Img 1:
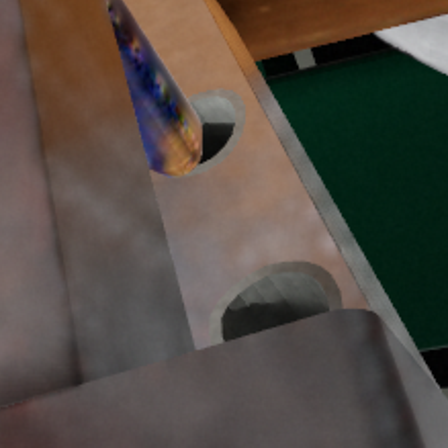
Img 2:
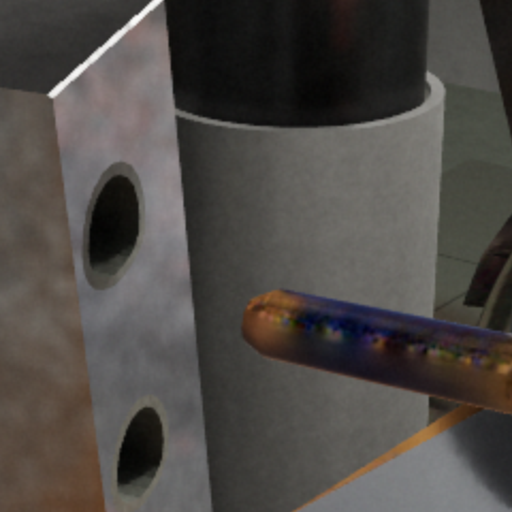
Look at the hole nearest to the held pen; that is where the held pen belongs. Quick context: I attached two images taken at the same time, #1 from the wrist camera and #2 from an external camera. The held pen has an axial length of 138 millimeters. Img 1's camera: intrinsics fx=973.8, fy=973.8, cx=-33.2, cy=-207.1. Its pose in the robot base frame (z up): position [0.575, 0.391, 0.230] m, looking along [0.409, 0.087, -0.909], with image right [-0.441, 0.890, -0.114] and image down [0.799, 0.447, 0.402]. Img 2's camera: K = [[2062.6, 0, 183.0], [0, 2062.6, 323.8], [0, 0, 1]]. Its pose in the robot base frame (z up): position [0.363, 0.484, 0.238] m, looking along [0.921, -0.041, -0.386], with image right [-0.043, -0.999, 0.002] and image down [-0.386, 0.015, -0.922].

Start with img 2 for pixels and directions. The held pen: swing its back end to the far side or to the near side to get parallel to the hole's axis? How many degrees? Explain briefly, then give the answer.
Leading end at (252, 319)
30 mm back along its center line: (424, 358)
If it were straight, that would be at (428, 353)
The difference has a component of 2.6 px to the near side
At about 1.95 px/mm, that's 2.6 / 1.95 = 1.3 mm
Its back end leans asin(1.3 / 30) = 2° that way, so its leading end points to the far side
=> Far side, 2°

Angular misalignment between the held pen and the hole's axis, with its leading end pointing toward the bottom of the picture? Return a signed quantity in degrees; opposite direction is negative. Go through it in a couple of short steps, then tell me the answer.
Leading end at (252, 319)
30 mm back along its center line: (424, 358)
If it were straight, that would be at (428, 353)
The difference has a component of 5.5 px toward the bottom of the picture
At about 6.46 px/mm, that's 5.5 / 6.46 = 0.9 mm
Its back end leans asin(0.9 / 30) = 2° that way, so its leading end points toward the top of the picture
=> -2

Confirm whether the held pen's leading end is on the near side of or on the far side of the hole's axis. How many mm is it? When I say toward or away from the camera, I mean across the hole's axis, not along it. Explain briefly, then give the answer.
Img 2: leading end at (252, 319), hole at (114, 229)
Img 1: leading end at (179, 157), hole at (274, 320)
Let g be the gap along the axis, d the offset away from img 2's camera, and s the offset downward in img 2
s ≈ 10.5 mm
In img 2 it looks 24.3 mm out along the axis: 0.89 g + 0.45 d - 0.01 s = 24.3
In img 1 it looks 3.7 mm across the axis (right is positive): -0.68 d + 0.74 s = 3.7
Solving: g = 24.4 mm, d = 6.0 mm
=> Far side, 6.0 mm

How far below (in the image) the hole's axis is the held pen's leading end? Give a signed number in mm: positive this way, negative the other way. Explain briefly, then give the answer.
Leading end at (252, 319), hole at (114, 229)
Gap along the axis ≈ 24.3 mm
Pushed straight in, it lands at (119, 294)
Its miss has a component of 63.9 px toward the bottom of the picture
Scale that way ≈ 6.08 px/mm
Offset = 63.9 / 6.08 = 10.5 mm
=> +10.5
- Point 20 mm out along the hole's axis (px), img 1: (208, 235)
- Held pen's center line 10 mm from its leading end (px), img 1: (149, 112)
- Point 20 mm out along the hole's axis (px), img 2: (225, 248)
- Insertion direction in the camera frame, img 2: [-0.90, -0.17, 0.41]
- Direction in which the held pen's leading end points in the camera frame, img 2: [-0.87, -0.20, 0.45]
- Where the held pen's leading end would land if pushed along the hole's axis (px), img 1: (254, 257)
